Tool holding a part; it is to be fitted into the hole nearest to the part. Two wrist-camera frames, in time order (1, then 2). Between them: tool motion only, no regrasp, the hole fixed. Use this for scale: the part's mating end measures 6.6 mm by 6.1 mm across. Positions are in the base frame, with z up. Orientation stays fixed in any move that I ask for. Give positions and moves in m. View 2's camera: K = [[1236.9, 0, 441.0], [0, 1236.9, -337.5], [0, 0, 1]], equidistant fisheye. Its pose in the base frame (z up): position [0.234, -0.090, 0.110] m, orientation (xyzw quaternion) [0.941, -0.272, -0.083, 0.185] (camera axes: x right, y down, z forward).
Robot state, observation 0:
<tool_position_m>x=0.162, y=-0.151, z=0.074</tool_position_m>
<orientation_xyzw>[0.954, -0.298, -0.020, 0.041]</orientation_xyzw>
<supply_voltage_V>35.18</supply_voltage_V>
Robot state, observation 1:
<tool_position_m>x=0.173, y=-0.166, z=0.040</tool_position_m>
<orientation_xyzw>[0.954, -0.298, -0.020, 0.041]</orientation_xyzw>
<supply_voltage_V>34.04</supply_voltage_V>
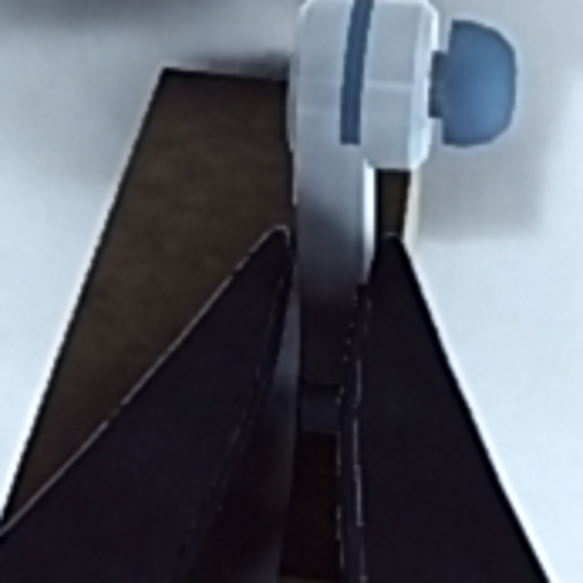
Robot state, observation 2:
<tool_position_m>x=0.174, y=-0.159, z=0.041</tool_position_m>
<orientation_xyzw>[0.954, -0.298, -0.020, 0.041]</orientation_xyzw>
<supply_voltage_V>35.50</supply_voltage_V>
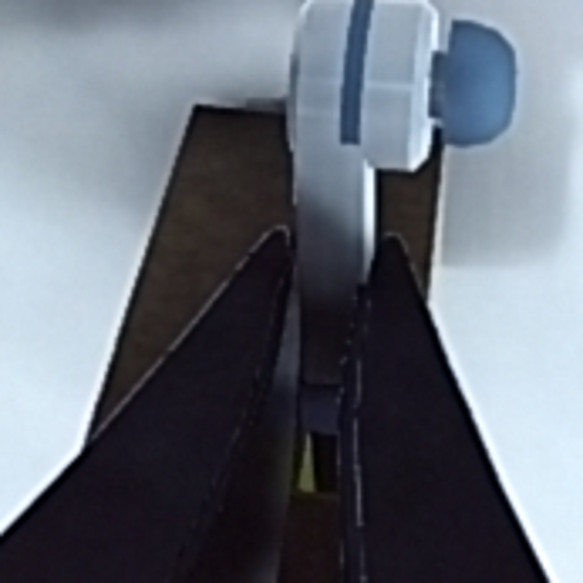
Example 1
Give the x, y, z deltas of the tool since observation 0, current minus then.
x=0.012, y=-0.008, z=-0.033

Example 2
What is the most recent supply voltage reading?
35.50 V
